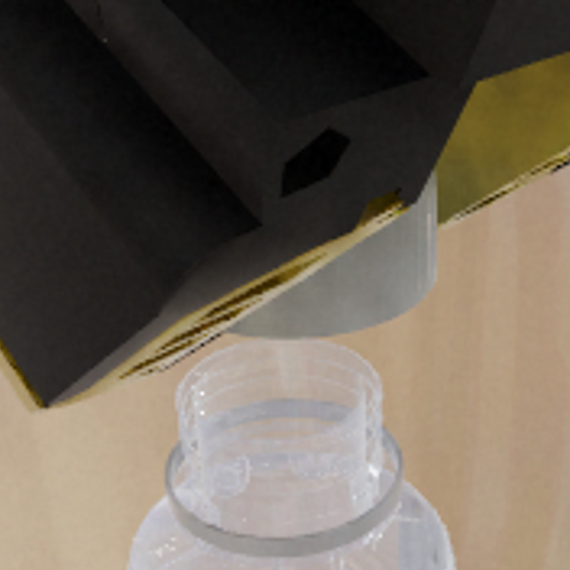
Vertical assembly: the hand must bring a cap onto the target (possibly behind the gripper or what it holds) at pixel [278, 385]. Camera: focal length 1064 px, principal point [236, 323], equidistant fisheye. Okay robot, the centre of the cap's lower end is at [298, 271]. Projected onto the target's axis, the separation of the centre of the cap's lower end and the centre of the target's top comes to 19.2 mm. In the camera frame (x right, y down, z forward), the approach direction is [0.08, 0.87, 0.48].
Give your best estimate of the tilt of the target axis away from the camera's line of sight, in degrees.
58

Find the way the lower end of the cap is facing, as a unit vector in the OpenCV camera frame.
[0.07, 0.88, 0.48]

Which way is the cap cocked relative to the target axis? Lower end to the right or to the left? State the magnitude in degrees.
1° left

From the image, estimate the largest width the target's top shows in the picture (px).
208

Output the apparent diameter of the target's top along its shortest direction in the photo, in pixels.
111

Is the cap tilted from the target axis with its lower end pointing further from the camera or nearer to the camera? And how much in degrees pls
0°

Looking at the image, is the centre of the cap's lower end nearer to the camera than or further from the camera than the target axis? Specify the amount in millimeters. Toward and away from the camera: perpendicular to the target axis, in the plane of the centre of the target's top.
4.0 mm nearer

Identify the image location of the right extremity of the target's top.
[382, 379]

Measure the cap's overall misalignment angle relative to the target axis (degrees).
1
